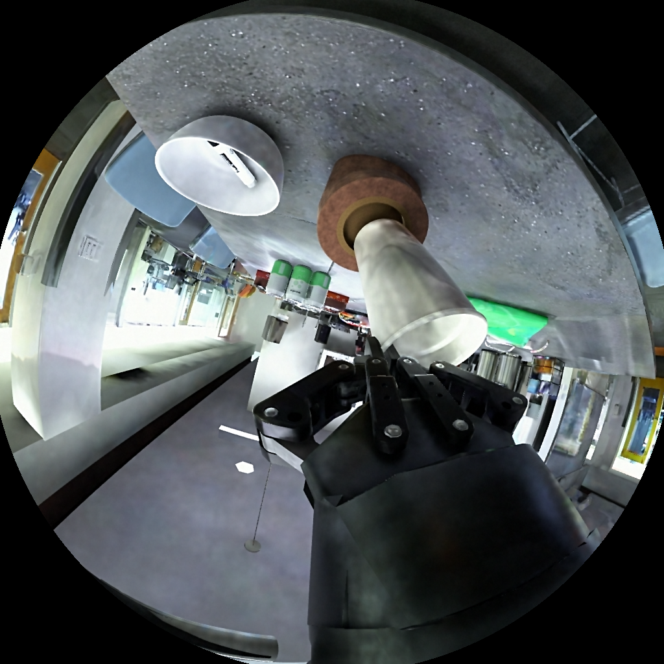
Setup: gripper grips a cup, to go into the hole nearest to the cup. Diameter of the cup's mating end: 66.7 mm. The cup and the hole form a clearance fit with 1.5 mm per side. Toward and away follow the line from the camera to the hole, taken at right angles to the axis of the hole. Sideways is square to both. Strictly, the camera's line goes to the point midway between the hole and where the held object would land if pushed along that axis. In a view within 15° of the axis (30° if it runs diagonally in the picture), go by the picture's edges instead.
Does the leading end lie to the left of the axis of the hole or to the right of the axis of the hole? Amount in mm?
Right, 2.7 mm
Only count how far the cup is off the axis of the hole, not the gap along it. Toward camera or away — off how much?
16.8 mm away from the camera.
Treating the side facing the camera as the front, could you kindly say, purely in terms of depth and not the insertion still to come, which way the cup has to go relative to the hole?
Toward the front
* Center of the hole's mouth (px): [374, 230]
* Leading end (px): [381, 243]
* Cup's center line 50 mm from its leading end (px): [395, 269]
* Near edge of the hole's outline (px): [364, 204]
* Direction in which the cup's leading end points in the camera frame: [-0.13, -0.79, 0.61]
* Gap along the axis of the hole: 3.4 mm
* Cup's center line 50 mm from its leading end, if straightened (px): [391, 271]
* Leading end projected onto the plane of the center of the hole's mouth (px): [381, 241]
